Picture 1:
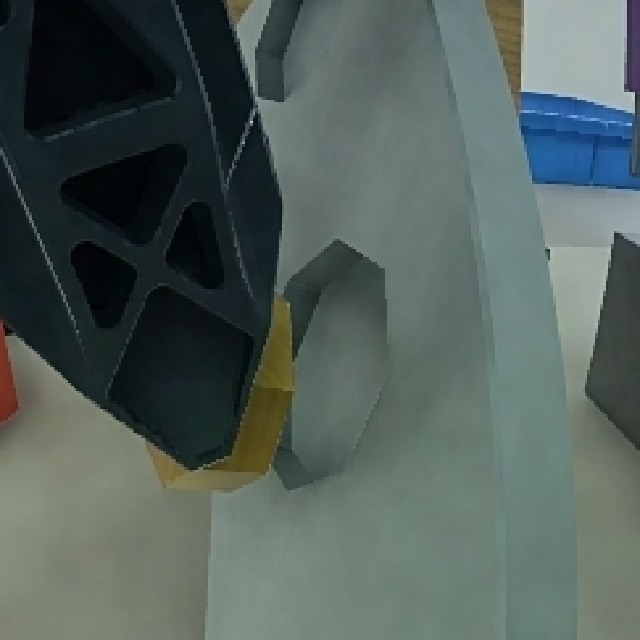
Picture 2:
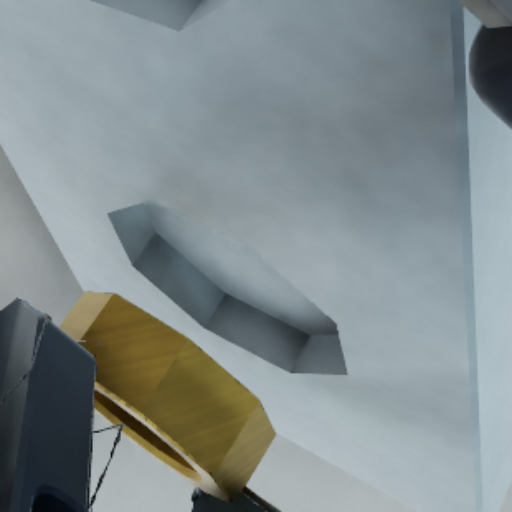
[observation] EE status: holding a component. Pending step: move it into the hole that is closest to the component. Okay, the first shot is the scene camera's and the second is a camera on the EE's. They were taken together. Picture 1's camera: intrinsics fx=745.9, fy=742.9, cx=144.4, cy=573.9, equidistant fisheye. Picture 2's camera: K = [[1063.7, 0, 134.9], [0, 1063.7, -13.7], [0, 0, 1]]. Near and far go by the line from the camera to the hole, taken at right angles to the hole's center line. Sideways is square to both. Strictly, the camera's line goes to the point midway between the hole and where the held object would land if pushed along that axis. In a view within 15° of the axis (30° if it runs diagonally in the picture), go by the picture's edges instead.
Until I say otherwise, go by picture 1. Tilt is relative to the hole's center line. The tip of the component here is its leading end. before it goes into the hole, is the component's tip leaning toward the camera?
yes

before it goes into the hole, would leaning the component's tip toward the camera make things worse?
yes

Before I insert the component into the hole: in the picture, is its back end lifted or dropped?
Dropped

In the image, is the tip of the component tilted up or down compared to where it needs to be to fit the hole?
up

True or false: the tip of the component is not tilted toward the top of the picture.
False

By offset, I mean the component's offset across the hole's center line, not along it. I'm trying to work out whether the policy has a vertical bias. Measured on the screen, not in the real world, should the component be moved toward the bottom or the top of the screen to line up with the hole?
Top

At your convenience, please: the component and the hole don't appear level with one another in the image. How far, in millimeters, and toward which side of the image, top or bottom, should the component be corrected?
Toward the top, 4.6 mm

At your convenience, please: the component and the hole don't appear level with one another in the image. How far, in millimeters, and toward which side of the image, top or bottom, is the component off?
Toward the bottom, 4.6 mm
